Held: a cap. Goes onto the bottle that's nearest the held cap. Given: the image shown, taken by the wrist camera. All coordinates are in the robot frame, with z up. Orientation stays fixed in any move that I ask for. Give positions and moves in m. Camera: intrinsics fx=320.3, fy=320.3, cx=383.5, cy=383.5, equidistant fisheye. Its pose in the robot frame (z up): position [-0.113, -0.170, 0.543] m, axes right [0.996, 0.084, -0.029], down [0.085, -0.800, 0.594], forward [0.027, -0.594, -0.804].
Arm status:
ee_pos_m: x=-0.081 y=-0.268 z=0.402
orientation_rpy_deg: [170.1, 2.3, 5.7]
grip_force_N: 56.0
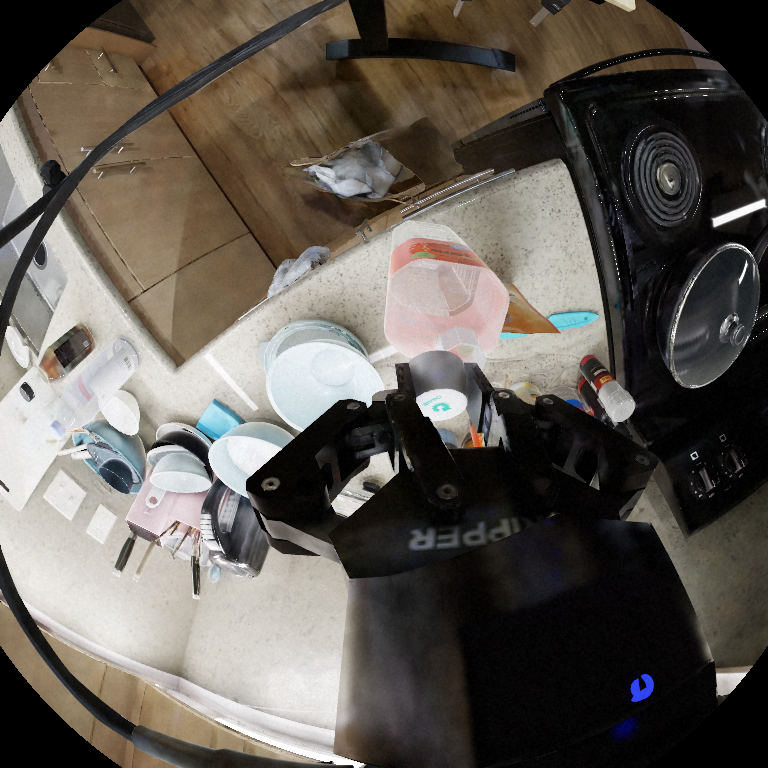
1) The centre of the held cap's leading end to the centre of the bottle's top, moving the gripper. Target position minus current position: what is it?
x=0.016 y=0.003 z=-0.005
